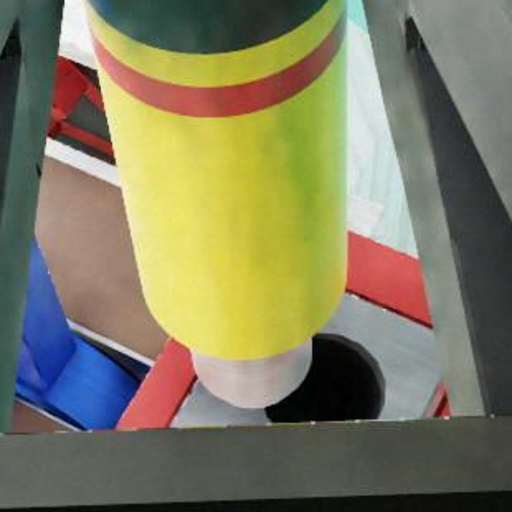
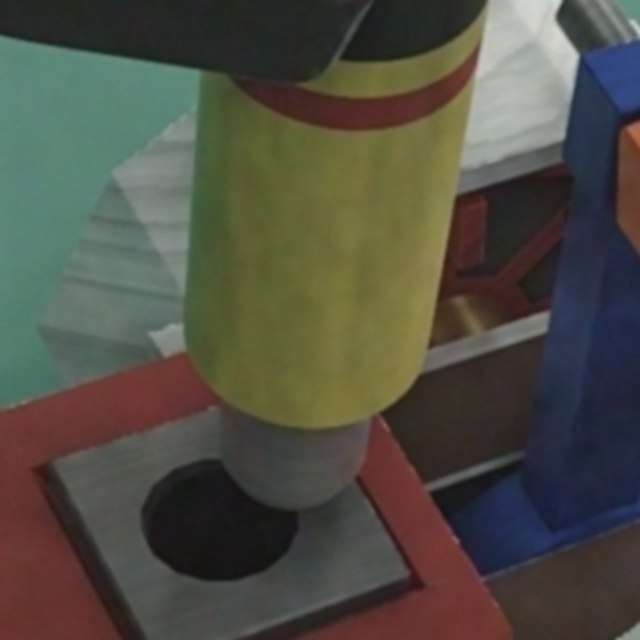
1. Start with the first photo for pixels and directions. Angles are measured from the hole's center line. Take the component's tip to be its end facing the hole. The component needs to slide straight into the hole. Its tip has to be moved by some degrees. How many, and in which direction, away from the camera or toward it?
3 degrees, away from the camera.
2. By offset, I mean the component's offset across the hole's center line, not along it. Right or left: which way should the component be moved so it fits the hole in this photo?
right
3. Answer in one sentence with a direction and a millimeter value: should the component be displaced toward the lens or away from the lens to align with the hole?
It should be displaced 2.8 mm toward the lens.
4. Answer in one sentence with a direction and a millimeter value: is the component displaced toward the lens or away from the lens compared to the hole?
It is displaced 2.8 mm away from the lens.
